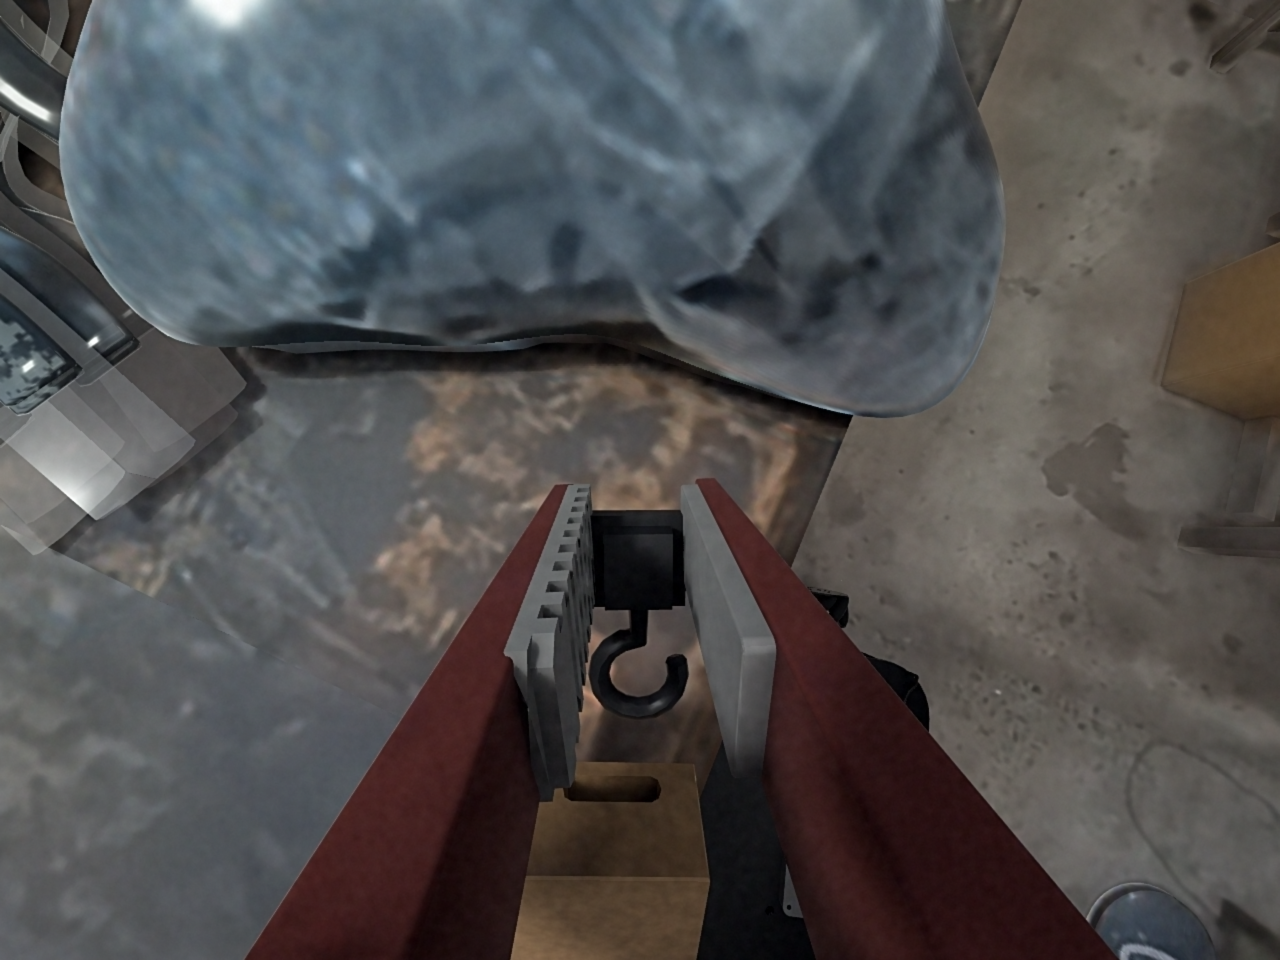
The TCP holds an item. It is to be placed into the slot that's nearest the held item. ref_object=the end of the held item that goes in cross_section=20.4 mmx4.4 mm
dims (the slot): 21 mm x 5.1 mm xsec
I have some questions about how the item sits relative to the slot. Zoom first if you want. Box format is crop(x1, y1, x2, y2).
crop(460, 440, 870, 850)
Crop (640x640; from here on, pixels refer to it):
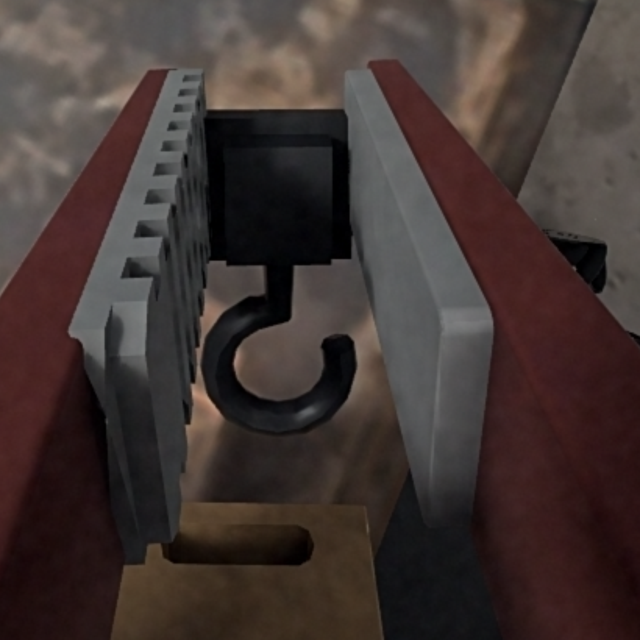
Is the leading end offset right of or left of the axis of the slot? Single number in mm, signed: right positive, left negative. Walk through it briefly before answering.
Leading end at (278, 433), slot at (237, 543)
Gap along the axis ≈ 17.3 mm
Pushed straight in, it lands at (274, 521)
Its miss has a component of 35.5 px right
Scale that way ≈ 7.18 px/mm
Offset = 35.5 / 7.18 = 4.9 mm
Final answer: 4.9
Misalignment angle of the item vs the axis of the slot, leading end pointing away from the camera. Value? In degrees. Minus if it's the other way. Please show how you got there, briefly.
If it were straight, the item would be seen about 38° from end-on
It's seen about 48° from end-on
Its tail end leans 48 - 38 = 10° farther from the camera, so its leading end points closer to the camera
Final answer: -10
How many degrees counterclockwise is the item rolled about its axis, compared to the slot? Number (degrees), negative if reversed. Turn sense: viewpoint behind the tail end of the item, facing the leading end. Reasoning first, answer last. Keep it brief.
Across its leading end, its midline runs from (241, 434) to (315, 432)
Matched to the slot, that would run from (241, 434) to (315, 433)
So it's rolled about 0°
Final answer: 0
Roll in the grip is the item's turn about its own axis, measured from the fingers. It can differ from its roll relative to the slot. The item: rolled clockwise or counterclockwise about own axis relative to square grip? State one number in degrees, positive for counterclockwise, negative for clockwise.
-1
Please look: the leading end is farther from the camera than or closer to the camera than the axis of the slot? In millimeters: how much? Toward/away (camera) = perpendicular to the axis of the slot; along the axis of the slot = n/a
Farther, 3.0 mm
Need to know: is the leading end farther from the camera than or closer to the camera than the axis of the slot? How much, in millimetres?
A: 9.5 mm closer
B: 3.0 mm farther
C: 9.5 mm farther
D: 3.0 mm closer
B
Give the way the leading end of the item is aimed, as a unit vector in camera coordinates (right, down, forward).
[0.00, 0.99, 0.17]
